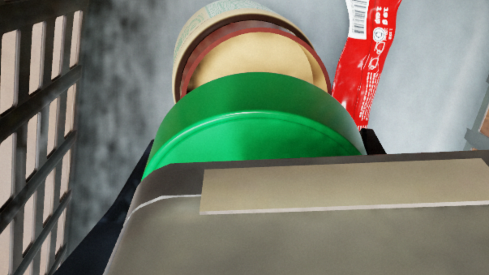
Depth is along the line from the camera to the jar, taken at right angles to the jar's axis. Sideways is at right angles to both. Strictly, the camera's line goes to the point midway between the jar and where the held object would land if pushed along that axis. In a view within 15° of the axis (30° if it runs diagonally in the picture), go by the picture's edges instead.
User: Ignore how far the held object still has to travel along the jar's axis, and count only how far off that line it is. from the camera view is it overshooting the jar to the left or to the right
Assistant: to the left

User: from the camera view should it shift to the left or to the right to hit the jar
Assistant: to the right

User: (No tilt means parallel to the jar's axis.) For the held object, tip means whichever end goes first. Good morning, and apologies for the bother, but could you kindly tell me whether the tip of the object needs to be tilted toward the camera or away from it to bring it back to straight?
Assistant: Away

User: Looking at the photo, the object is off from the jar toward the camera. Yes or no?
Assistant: No

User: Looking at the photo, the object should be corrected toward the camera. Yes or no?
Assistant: Yes

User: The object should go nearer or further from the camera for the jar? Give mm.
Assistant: Nearer, 5.6 mm.

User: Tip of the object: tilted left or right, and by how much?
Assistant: Right by 13°
